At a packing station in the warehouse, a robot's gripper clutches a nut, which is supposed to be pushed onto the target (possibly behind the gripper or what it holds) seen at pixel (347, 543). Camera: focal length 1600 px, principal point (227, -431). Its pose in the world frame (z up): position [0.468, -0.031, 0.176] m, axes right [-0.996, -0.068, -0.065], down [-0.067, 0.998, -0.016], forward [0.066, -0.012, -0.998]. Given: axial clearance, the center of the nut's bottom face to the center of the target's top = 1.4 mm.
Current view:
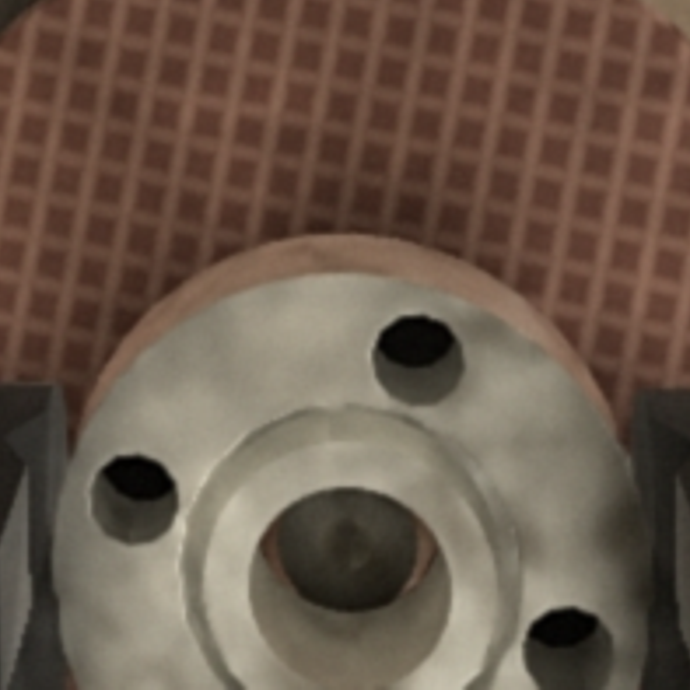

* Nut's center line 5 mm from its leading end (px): (349, 576)
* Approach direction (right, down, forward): [0.07, 0.02, 1.00]
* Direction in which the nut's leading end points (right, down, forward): [0.06, 0.01, 1.00]
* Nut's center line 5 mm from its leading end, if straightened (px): (349, 575)
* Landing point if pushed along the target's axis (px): (348, 502)
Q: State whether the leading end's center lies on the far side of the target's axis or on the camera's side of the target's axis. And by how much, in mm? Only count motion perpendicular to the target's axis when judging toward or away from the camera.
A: Camera's side, 2.2 mm
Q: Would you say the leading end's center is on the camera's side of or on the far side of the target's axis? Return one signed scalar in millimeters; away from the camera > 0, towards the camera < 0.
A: -2.2
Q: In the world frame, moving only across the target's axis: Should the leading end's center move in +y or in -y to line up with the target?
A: +y
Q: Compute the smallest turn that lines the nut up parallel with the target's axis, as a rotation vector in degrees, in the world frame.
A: [0, 0, 0]
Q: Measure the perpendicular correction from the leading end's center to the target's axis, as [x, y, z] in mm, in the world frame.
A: [-0.1, 2.2, 0.0]
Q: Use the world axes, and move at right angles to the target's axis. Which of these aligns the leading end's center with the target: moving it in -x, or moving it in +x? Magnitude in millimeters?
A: -x, 0.1 mm
